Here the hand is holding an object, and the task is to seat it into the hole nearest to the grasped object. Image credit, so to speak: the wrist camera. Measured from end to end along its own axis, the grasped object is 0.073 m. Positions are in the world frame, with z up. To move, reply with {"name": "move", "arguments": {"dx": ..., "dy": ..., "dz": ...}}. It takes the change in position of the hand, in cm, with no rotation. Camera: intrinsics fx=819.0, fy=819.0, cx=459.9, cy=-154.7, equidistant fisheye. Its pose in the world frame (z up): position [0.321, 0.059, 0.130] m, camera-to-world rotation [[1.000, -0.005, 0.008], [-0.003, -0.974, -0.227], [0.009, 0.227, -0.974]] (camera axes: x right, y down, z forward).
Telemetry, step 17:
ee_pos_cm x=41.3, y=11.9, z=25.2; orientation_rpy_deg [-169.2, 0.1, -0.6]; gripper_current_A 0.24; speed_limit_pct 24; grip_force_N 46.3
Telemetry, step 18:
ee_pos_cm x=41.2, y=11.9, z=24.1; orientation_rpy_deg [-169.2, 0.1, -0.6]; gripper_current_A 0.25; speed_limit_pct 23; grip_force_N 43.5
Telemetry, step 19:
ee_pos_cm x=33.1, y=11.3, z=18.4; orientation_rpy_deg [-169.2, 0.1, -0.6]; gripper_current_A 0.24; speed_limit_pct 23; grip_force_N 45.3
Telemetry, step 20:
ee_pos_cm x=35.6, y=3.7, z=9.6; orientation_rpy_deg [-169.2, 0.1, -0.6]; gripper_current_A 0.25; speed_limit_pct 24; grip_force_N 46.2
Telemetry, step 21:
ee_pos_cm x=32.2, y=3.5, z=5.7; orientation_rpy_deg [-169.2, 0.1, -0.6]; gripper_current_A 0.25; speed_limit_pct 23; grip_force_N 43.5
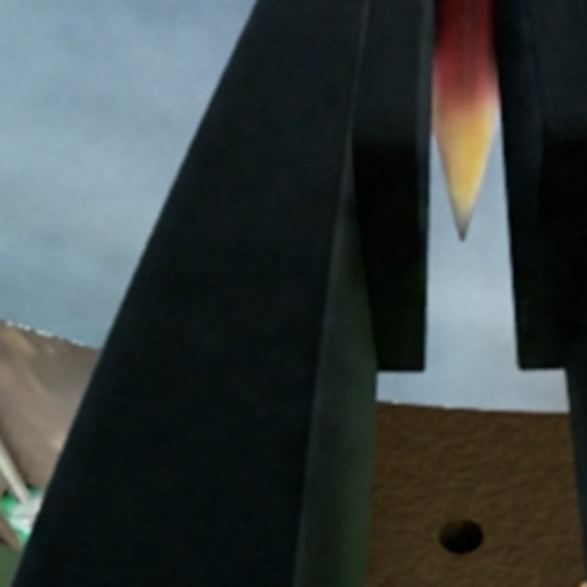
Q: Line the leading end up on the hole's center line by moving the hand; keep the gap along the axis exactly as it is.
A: {"name": "move", "arguments": {"dx": 0.0, "dy": 0.0, "dz": 0.2}}

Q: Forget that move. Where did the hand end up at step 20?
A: x=35.6, y=3.7, z=9.6
